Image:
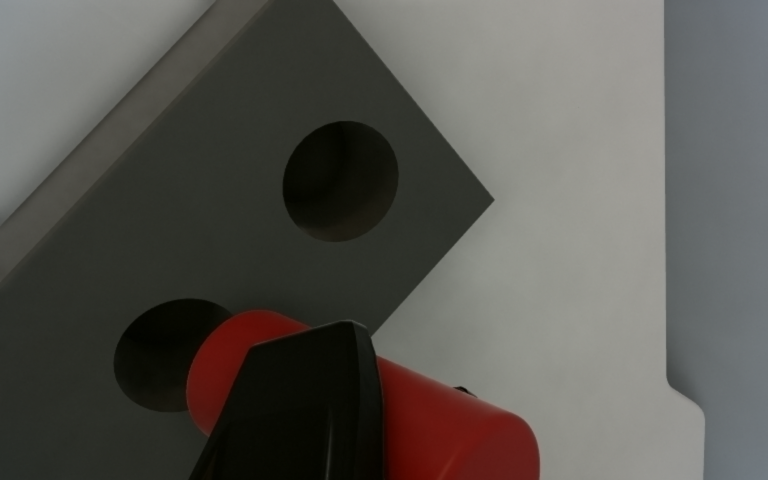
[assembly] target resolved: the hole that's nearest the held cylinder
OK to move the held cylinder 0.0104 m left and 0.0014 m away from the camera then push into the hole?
No. Tilt the held cylinder's tail end 20° left, pivoting on its leading end. Then make that move, and slide it straight in.
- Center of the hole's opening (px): [182, 356]
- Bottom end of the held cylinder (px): [246, 373]
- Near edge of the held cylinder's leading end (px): [224, 318]
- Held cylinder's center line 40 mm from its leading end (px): [385, 454]
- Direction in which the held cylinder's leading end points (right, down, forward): [-0.70, -0.17, 0.70]
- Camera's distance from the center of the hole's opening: 14.8 cm
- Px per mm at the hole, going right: 4.8
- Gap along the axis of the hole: 0.0181 m
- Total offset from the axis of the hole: 0.0105 m
